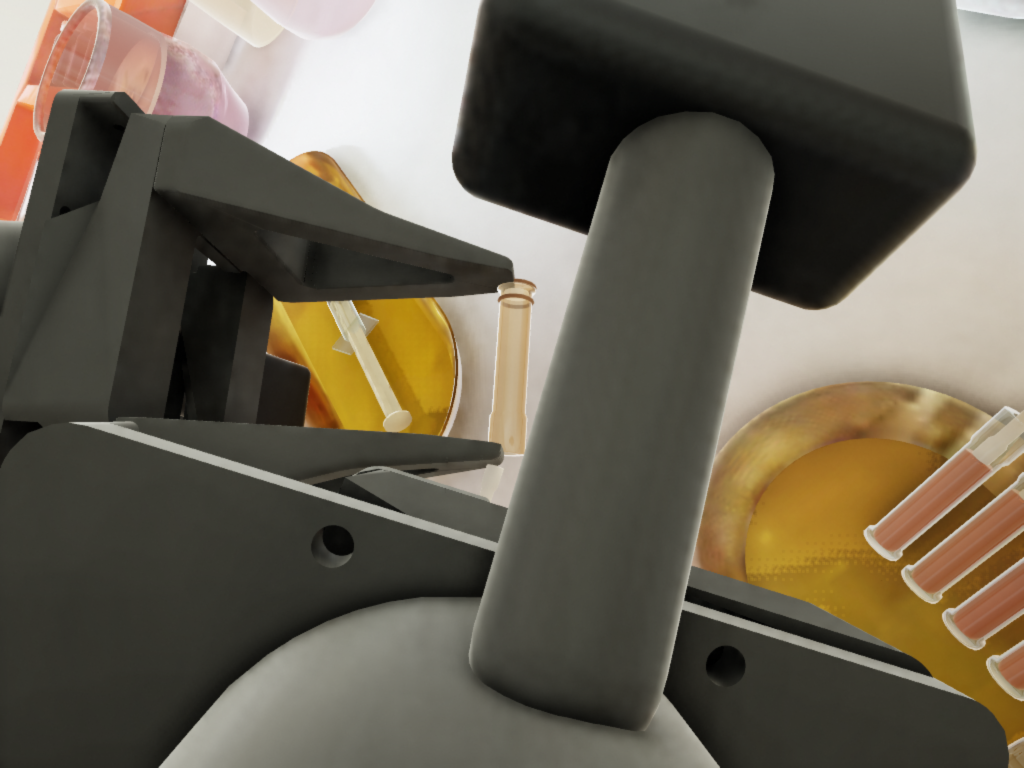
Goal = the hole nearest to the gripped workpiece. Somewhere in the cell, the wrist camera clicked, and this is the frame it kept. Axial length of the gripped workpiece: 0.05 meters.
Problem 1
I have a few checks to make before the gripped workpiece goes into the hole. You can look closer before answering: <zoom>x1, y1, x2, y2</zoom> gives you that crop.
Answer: <zoom>440, 420, 540, 520</zoom>
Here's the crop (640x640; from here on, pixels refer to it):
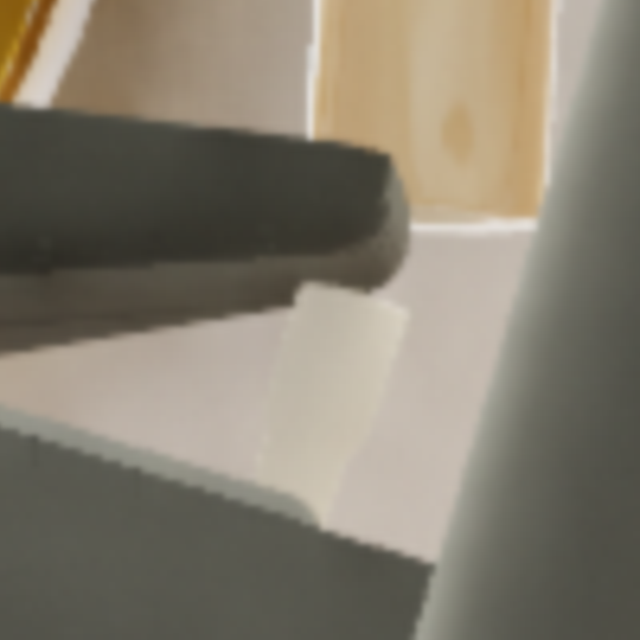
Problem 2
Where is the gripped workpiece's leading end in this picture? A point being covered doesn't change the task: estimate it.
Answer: [357, 291]
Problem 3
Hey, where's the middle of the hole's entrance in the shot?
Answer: [423, 211]
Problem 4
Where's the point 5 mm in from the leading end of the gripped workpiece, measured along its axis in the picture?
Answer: [314, 421]
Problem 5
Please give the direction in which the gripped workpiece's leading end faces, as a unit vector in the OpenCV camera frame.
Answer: [0.31, -0.95, 0.03]
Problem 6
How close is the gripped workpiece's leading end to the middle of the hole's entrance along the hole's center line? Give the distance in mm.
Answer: 3.3 mm
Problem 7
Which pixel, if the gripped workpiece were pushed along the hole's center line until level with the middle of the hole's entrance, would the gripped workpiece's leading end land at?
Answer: [359, 200]
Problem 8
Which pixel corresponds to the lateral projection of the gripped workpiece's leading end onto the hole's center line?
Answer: [421, 300]
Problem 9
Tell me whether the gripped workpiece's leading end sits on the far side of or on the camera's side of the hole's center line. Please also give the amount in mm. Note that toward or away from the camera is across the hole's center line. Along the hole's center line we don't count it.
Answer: Can't tell exactly from this view: probably between 9.0 mm to the camera's side and 1.0 mm to the far side. I'd look again from closer, or from another side.
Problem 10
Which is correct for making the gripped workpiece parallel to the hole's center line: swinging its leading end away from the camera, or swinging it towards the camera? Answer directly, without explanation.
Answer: Away
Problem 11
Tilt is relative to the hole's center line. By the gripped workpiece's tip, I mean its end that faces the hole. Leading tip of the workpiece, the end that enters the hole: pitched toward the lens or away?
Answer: Toward the lens
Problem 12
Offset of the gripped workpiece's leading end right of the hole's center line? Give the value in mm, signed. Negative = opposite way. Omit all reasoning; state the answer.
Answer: -2.4
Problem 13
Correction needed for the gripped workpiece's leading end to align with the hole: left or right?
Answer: Right
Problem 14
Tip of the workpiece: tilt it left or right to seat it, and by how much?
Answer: Left by 17°
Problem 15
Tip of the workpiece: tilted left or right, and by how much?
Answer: Right by 17°
